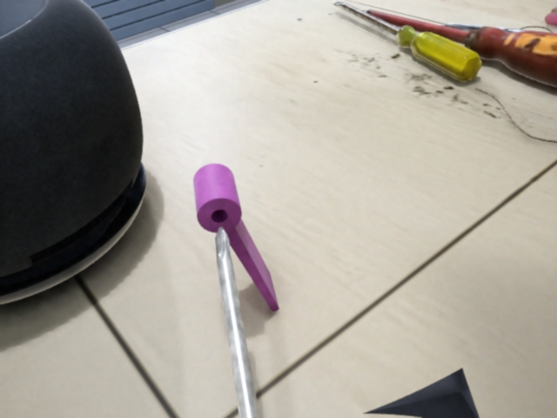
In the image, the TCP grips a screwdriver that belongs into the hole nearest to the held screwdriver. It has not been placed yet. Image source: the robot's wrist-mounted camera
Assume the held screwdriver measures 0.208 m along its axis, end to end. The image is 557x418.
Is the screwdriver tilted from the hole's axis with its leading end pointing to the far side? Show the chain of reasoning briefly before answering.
If it were straight, the screwdriver would be seen about 40° from end-on
It's seen about 52° from end-on
Its tail end leans 52 - 40 = 12° to the far side, so its leading end points to the near side
Answer: no

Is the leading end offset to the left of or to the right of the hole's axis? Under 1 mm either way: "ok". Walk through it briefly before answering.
Leading end at x=220, y=227, hole at x=219, y=216
Gap along the axis ≈ 7.0 mm
Pushed straight in, it lands at x=218, y=216
Its miss has a component of 1.0 px left
Scale that way ≈ 2.63 px/mm
Offset = 1.0 / 2.63 = 0.4 mm
Answer: ok
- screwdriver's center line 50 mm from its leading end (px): x=240, y=354
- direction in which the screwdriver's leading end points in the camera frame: [-0.19, -0.76, 0.62]
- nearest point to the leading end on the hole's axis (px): x=221, y=227
